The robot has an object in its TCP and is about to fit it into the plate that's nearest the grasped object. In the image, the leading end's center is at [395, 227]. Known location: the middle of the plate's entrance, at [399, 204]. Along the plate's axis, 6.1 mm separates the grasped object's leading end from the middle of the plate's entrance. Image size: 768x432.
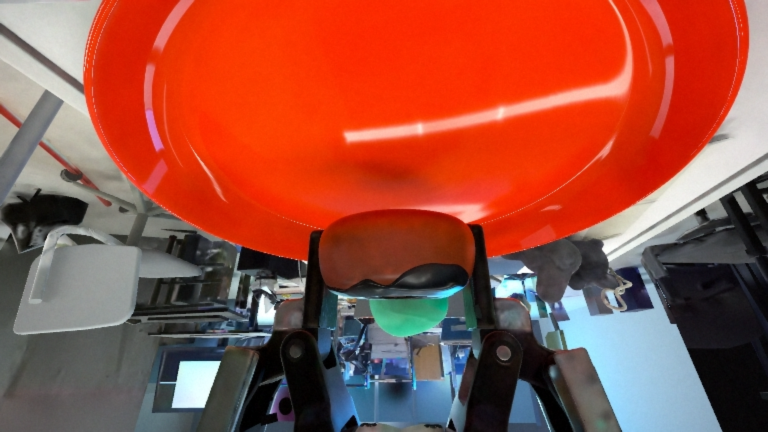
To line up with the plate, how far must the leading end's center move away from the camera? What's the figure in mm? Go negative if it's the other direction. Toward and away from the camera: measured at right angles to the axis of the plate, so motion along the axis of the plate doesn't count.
-8.4
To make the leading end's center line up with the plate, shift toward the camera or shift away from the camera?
toward
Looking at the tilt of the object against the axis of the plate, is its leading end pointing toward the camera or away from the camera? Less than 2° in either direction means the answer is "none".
toward
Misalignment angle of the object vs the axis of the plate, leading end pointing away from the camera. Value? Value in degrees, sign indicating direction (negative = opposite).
-9
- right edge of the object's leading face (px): [463, 225]
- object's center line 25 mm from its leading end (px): [396, 289]
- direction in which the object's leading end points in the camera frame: [-0.01, -0.96, 0.28]
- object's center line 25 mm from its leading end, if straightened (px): [397, 288]
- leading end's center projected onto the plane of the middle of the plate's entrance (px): [395, 213]
